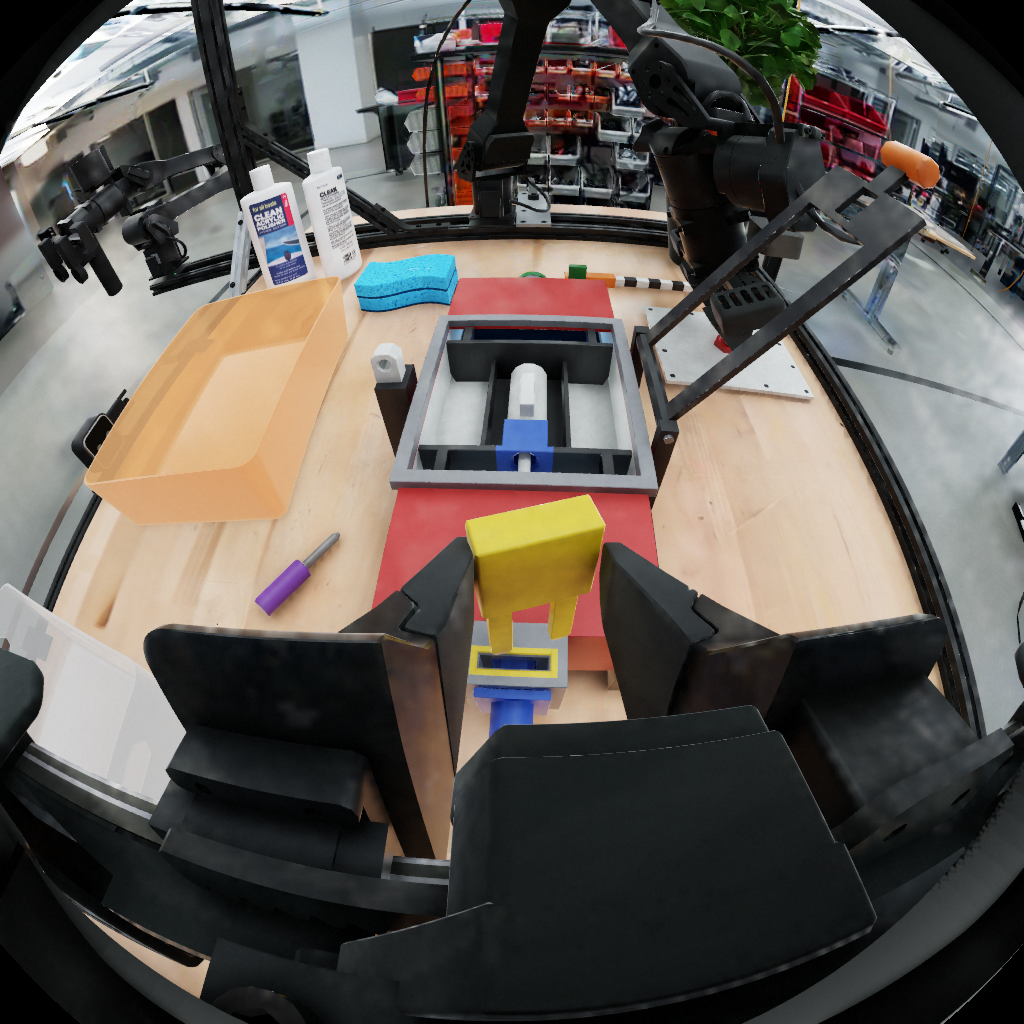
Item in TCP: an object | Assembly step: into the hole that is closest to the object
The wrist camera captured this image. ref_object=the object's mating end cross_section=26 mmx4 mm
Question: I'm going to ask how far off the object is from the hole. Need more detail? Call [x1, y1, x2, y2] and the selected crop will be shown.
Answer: [380, 500, 670, 790]
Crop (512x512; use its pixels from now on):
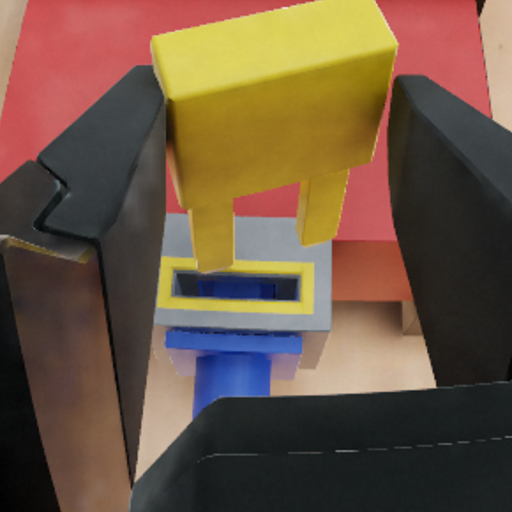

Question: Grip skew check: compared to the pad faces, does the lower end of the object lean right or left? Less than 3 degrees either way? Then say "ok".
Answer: ok

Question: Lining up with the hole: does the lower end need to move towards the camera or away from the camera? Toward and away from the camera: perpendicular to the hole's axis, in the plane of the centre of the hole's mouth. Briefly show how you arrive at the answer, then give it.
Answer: Lower end at [265, 255], hole at [236, 285]
Gap along the axis ≈ 30.0 mm
Pushed straight in, it lands at [263, 298]
Its miss has a component of 13.0 px towards the camera
Scale that way ≈ 4.31 px/mm
Offset = 13.0 / 4.31 = 3.0 mm
=> Away

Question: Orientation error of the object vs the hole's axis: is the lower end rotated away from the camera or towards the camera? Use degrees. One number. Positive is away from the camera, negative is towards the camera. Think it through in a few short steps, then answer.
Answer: If it were straight, the object would be seen about 19° from end-on
It's seen about 26° from end-on
Its rear end leans 26 - 19 = 7° away from the camera, so its lower end points towards the camera
=> -7

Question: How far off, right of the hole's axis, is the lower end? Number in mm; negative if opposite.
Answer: +5.9

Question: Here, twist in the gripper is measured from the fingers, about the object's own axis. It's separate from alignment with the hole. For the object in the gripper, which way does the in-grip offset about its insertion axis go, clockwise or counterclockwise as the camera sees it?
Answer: counterclockwise

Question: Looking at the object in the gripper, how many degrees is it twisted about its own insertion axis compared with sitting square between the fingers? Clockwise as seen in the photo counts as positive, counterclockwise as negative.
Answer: -15°

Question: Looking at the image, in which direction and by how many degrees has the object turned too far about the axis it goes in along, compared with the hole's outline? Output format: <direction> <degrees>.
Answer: counterclockwise 19
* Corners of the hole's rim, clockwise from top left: [173, 268], [301, 273], [300, 302], [170, 296]
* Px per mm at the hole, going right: 4.6
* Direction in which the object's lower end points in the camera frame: [0.01, 0.67, 0.74]
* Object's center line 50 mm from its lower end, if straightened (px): [269, 131]
